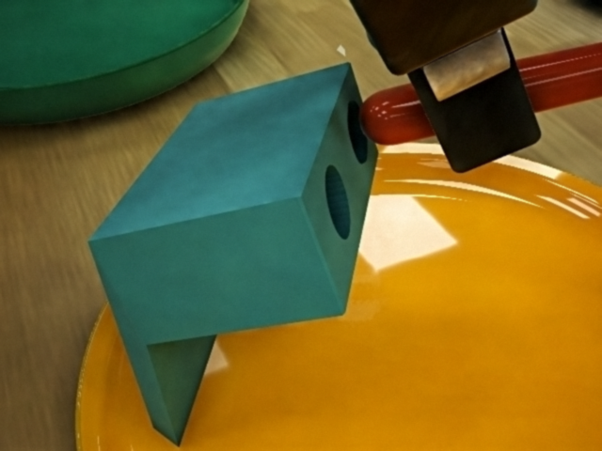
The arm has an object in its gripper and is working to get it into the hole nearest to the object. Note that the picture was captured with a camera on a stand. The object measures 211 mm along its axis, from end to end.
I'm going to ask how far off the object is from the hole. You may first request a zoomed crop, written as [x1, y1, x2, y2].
[230, 0, 570, 340]
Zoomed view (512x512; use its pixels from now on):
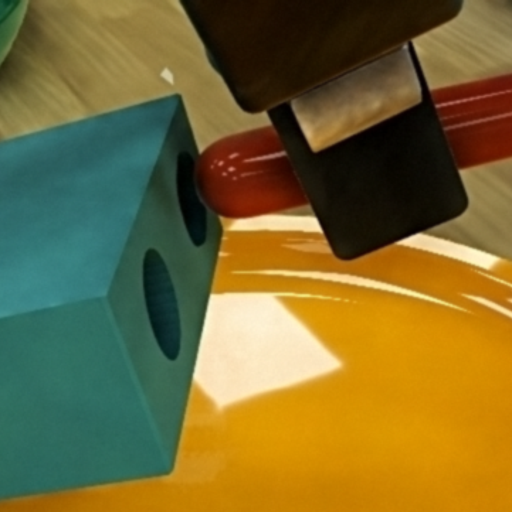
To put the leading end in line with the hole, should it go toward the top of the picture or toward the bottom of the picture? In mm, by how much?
2 mm down
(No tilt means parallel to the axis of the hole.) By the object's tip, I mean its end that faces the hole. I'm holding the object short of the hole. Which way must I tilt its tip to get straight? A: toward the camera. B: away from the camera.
B
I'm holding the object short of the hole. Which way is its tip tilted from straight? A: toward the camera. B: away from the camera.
A
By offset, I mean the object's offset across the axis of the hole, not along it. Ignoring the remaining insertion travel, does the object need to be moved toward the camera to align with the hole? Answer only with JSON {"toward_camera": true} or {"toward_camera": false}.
{"toward_camera": true}
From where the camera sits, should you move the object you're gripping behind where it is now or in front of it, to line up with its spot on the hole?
In front
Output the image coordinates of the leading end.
(195, 186)
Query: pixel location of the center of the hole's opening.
(192, 198)
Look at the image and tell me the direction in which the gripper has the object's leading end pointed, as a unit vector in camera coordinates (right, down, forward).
[-0.97, 0.21, 0.10]
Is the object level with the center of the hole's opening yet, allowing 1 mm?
Yes
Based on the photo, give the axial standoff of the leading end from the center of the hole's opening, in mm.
0
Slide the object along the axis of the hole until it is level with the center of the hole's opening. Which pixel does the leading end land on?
(192, 186)
